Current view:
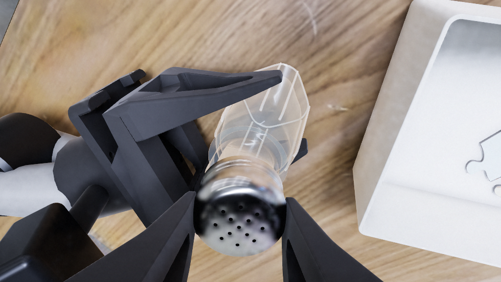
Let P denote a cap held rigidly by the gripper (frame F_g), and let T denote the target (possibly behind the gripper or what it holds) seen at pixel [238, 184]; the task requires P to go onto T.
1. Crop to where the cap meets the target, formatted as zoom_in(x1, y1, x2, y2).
zoom_in(160, 110, 300, 250)
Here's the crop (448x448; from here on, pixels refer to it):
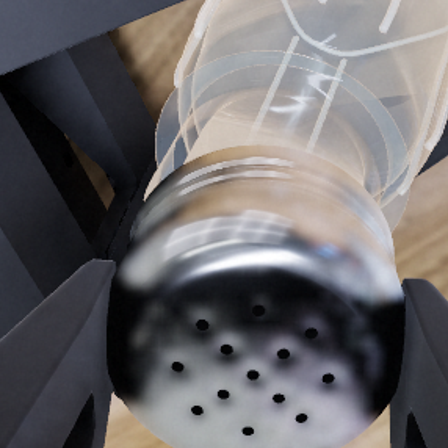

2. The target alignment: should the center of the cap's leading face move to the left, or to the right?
left

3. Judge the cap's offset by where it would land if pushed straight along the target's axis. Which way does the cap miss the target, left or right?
right

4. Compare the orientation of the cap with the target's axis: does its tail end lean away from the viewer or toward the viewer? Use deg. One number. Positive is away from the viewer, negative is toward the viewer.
-10

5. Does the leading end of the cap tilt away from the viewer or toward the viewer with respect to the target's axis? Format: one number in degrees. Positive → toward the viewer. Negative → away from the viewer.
-10

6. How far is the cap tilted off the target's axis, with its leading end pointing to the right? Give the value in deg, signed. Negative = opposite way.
-10

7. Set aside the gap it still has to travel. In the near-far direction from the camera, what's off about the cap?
It's too near the camera.

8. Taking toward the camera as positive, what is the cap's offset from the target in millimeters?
0.9 mm

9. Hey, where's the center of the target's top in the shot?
(251, 236)

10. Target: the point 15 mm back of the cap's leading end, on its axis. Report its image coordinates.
(256, 338)

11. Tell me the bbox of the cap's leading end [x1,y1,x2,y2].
[127, 144, 393, 369]

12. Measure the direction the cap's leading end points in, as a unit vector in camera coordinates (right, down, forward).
[0.01, -0.41, 0.91]

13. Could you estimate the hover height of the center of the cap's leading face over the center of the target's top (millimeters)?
5.0
